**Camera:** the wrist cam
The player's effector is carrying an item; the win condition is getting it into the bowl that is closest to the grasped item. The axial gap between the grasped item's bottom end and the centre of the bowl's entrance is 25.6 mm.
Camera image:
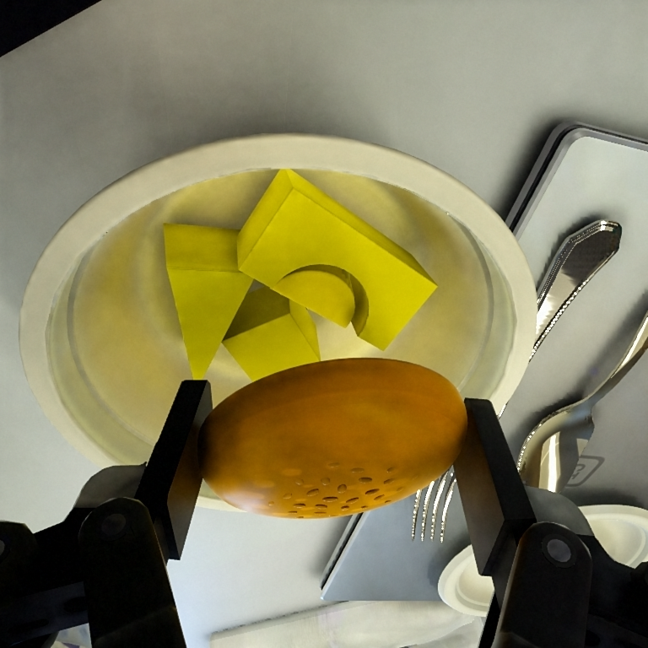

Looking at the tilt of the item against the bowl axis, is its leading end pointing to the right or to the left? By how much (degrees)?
left, 1.4°
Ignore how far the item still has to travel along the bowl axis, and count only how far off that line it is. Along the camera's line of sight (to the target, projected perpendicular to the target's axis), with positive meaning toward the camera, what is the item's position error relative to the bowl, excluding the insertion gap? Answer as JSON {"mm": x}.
{"mm": 6.9}
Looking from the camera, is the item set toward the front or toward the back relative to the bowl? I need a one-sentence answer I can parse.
It is set toward the front.
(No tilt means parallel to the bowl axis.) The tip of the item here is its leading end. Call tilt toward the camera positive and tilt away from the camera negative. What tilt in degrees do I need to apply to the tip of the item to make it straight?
-11.2°
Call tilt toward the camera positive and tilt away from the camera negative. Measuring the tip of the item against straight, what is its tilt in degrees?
+11.2°
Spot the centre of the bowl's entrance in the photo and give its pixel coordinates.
(292, 383)
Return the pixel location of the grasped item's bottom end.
(330, 431)
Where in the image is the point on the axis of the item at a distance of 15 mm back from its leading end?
(339, 485)
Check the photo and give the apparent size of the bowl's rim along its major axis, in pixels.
463 px
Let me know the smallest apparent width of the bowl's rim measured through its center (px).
332 px
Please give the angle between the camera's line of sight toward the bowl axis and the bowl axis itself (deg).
46.5°
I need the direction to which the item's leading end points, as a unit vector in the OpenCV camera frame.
[-0.13, -0.77, 0.62]
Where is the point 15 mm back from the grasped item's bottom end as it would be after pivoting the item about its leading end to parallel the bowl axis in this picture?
(337, 480)
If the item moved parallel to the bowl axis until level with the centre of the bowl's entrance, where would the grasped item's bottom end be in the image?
(321, 364)
